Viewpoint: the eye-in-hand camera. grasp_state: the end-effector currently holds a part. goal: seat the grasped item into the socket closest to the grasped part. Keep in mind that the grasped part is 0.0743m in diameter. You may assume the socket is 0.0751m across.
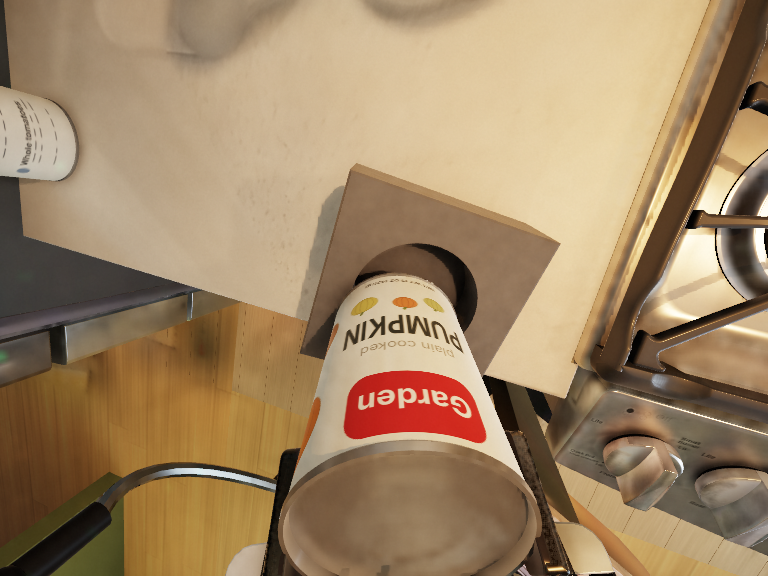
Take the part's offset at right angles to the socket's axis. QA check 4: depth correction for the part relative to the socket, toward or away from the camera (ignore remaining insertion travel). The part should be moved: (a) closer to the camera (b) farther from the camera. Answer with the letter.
a
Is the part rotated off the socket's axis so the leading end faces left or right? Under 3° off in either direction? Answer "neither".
neither
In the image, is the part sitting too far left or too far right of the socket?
Left
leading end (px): (395, 329)
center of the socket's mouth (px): (413, 304)
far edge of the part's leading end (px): (402, 377)
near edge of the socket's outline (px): (407, 243)
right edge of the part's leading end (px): (456, 321)
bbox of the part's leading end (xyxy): [333, 272, 456, 377]
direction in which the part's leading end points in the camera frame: [0.00, -0.42, 0.91]
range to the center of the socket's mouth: 19.1 cm
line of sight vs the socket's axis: 28°
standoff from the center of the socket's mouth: 2.9 mm
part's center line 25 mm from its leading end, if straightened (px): (397, 354)
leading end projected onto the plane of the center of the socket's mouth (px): (395, 326)
